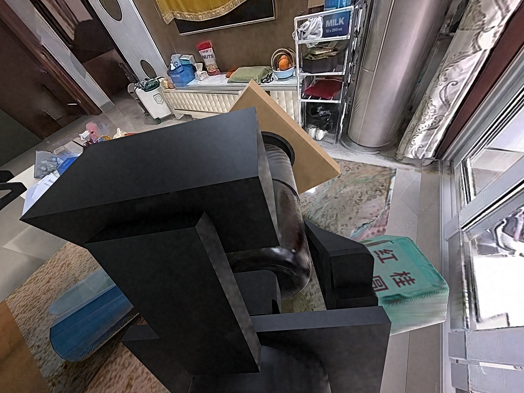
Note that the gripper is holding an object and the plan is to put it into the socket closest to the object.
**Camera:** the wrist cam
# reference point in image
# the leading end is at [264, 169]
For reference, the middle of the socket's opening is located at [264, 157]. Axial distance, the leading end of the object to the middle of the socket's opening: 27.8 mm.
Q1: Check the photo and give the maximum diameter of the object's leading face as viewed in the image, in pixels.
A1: 53 px
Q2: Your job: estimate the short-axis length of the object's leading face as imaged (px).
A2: 48 px
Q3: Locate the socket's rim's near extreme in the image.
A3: [268, 135]
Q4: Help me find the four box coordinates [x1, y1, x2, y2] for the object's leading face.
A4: [238, 143, 290, 191]
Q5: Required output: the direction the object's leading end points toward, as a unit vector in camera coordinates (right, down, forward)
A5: [0.01, -0.58, 0.82]
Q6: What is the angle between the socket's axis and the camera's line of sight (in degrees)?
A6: 42 degrees
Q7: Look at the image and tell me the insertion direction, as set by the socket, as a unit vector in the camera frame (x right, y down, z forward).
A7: [0.14, -0.80, 0.59]
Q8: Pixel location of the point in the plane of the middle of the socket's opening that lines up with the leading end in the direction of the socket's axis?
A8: [266, 157]
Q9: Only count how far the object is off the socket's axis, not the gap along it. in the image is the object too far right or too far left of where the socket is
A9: too far right
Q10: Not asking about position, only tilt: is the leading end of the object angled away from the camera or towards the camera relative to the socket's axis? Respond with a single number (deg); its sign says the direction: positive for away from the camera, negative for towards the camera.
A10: 19
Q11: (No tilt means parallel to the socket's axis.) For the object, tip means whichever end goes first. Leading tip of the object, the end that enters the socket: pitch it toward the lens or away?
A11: Toward the lens
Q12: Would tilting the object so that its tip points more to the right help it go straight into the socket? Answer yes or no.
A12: yes
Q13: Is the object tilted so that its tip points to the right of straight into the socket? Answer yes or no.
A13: no
